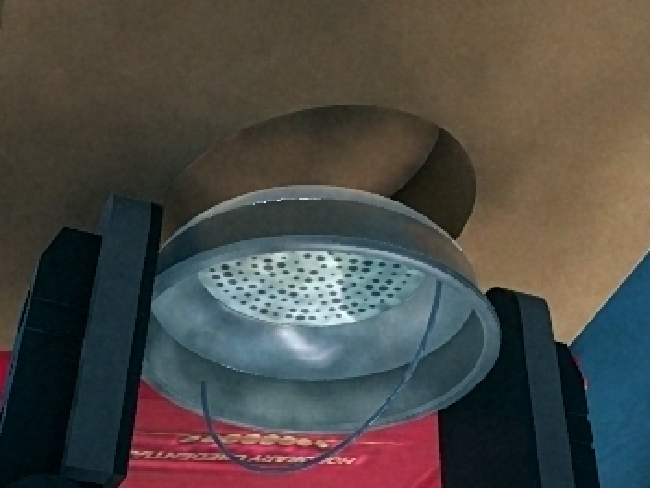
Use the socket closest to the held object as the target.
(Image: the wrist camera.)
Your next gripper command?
Tilt the held object's back end 11 deg right, pivoting on its leading end. Shift the held object 2.3 mm right and 5.6 mm farther from the camera. Then push it straight in.
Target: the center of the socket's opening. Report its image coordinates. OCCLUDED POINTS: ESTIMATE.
(316, 224)
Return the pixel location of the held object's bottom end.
(310, 262)
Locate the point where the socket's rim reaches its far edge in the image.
(337, 311)
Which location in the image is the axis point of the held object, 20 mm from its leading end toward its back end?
(310, 385)
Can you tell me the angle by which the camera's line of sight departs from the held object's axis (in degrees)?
55
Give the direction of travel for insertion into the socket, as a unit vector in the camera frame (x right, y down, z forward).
[-0.17, -0.74, 0.65]
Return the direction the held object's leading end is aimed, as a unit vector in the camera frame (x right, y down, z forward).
[0.02, -0.77, 0.64]
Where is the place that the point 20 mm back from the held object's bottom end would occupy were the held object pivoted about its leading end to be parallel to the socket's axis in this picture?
(339, 381)
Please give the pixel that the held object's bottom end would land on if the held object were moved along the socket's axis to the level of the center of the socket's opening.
(296, 206)
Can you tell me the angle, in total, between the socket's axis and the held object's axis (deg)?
11
